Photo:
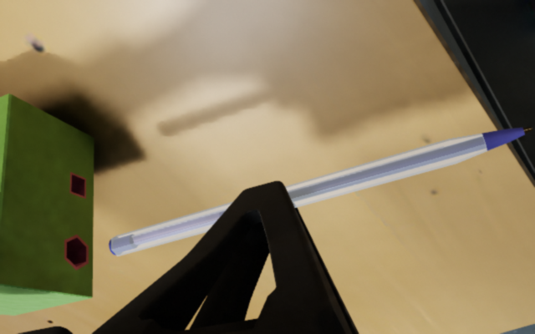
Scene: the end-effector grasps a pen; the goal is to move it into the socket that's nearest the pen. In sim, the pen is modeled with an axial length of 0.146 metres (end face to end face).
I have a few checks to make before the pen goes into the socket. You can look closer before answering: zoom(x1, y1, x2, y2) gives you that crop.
zoom(30, 164, 200, 334)
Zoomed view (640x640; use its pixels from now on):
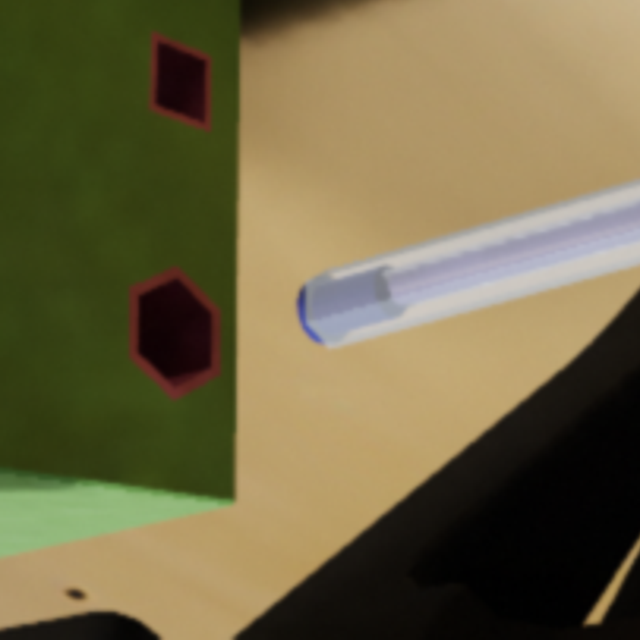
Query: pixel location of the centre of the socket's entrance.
[175, 332]
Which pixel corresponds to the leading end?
[317, 316]
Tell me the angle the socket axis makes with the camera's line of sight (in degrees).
49°
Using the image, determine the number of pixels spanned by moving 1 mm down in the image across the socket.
9.9
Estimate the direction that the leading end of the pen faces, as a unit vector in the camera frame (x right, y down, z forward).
[-0.90, 0.28, 0.33]
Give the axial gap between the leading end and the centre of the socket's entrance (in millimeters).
15.7 mm
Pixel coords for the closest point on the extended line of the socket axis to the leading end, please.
[301, 299]
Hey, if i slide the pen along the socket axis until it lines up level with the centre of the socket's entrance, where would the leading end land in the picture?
[192, 348]
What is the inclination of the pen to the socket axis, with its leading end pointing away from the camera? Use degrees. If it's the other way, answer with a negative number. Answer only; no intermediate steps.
0
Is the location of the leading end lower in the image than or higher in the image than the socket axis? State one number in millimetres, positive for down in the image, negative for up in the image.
+2.0
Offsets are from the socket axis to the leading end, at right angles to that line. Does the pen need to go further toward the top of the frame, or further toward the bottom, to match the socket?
Further toward the top
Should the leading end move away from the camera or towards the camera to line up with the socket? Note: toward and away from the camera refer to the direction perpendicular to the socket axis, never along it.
towards
